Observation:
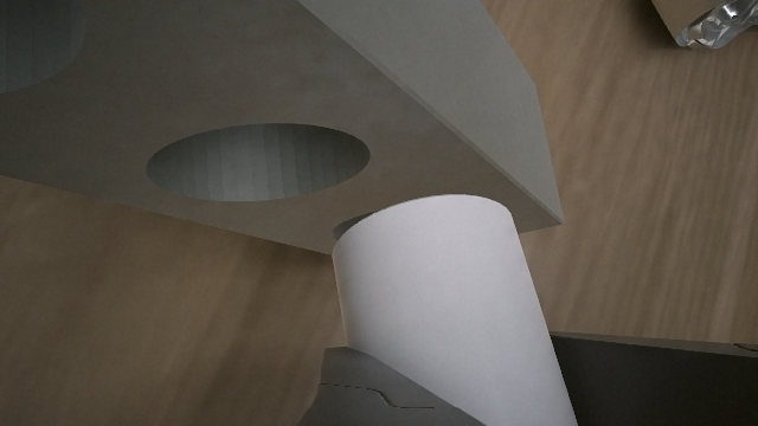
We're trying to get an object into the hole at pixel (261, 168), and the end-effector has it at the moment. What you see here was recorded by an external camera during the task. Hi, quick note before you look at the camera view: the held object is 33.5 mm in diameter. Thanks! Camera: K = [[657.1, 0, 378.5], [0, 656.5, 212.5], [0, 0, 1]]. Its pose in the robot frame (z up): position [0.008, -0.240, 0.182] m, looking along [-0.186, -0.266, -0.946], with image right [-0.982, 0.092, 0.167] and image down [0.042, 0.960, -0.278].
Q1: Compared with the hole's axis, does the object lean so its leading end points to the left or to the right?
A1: left
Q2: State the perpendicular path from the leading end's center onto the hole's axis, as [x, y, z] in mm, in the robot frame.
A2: [27.9, 1.1, 2.9]
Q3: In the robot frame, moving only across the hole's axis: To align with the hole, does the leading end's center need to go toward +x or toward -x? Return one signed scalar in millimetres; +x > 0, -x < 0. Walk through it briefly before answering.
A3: Move to the right ≈ -27.2 mm, along [-0.99, -0.04, 0.15]
Move away from the viewer ≈ -7.0 mm, along [-0.15, -0.01, -0.99]
x: -27.2 × -0.99 + -7.0 × -0.15 = 28.0 mm
=> 28.0
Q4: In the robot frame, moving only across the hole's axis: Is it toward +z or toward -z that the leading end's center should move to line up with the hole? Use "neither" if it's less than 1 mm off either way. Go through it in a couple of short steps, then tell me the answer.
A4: Move to the right ≈ -27.2 mm, along [-0.99, -0.04, 0.15]
Move away from the viewer ≈ -7.0 mm, along [-0.15, -0.01, -0.99]
z: -27.2 × 0.15 + -7.0 × -0.99 = 2.8 mm
=> +z
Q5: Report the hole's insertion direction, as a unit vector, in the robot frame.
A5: [0.04, -1.00, 0.00]
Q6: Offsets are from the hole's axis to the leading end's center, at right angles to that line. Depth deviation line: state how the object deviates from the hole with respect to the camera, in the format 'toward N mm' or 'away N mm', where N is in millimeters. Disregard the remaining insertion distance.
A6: away 7.0 mm
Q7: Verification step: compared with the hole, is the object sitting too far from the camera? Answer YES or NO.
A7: YES
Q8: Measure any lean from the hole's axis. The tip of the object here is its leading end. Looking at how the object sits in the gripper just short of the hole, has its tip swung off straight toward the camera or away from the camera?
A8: Its tip has swung 13° away from the camera.
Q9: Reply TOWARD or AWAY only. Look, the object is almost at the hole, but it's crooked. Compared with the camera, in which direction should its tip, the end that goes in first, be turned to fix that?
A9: TOWARD
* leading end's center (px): (422, 240)
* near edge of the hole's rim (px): (241, 125)
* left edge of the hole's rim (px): (151, 181)
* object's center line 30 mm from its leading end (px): (460, 404)
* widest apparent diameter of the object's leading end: 184 px
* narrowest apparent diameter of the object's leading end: 78 px
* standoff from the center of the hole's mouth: 15.2 mm
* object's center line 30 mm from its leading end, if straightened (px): (448, 409)
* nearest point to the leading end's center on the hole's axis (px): (269, 251)
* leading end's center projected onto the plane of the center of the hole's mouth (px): (410, 163)
